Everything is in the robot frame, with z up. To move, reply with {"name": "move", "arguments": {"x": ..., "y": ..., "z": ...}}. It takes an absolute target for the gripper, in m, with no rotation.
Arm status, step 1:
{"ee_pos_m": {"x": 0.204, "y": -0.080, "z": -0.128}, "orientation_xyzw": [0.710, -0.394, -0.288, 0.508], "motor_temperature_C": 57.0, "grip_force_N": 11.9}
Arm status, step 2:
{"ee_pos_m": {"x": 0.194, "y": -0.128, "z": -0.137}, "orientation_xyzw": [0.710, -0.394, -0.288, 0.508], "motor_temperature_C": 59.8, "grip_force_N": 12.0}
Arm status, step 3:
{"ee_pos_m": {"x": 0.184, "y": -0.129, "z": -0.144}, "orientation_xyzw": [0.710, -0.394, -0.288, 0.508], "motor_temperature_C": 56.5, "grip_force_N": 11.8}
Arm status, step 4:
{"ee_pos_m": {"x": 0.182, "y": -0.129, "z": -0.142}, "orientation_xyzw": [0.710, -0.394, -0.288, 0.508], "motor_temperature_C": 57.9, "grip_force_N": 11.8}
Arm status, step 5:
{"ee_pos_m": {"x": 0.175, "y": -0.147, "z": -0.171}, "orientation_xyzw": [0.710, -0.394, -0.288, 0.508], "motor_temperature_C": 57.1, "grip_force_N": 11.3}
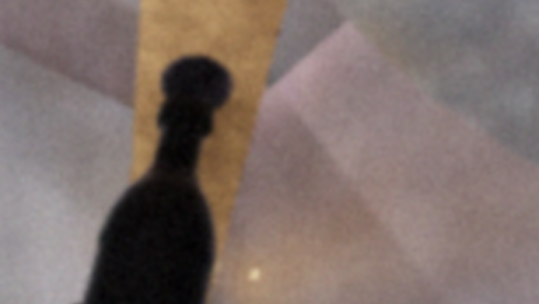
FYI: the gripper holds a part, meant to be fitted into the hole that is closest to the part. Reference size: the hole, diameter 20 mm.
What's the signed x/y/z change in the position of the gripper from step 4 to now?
{"x": -0.007, "y": -0.018, "z": -0.029}
